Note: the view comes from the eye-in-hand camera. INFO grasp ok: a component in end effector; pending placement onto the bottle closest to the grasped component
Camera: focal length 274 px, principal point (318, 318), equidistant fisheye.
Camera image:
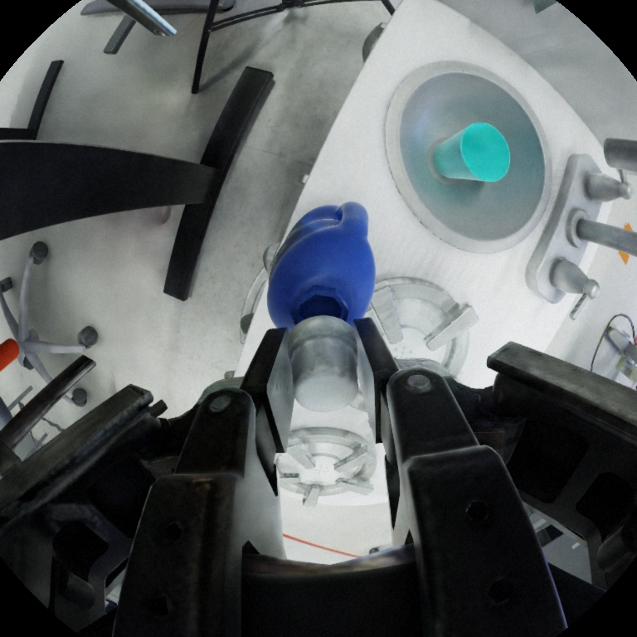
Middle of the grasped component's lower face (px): (322, 343)
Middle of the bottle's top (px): (320, 317)
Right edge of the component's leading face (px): (356, 341)
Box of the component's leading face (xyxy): [287, 314, 356, 368]
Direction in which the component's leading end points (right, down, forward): [-0.04, -0.56, 0.82]
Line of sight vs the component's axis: 40 deg
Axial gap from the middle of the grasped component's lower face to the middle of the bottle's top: 2.9 mm
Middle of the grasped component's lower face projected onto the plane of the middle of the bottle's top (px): (322, 339)
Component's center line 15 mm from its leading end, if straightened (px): (323, 367)
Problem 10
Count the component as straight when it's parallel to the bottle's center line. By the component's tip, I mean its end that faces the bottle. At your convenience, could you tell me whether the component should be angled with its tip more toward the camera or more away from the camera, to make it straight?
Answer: Away
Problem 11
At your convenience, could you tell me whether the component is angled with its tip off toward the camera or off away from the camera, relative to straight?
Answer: Toward
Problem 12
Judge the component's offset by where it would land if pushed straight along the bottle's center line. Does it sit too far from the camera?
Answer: Yes.
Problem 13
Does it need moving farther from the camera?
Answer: No.
